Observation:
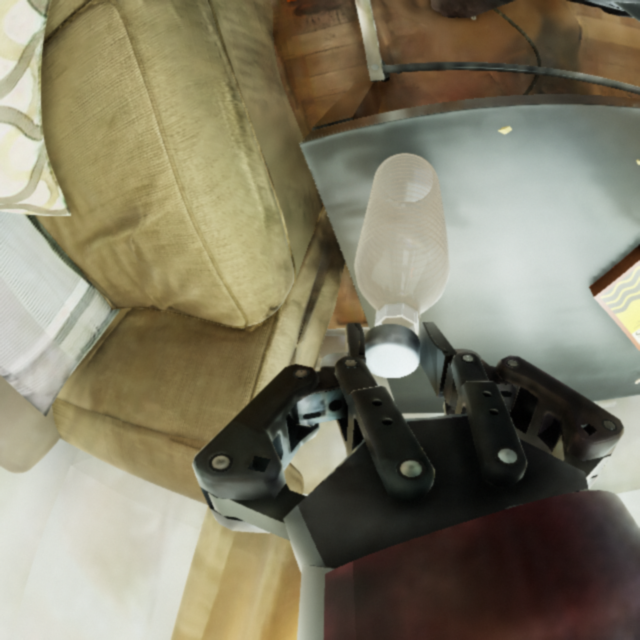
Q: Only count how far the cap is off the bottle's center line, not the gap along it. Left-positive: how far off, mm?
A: 2.1 mm

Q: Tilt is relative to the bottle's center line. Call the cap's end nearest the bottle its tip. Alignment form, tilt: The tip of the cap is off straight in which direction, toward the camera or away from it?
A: The tip is off straight by 3° away from the camera.

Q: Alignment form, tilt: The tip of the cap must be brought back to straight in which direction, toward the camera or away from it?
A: The tip must be brought back 3° toward the camera.

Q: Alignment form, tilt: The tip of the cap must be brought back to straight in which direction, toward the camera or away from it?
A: The tip must be brought back 3° toward the camera.
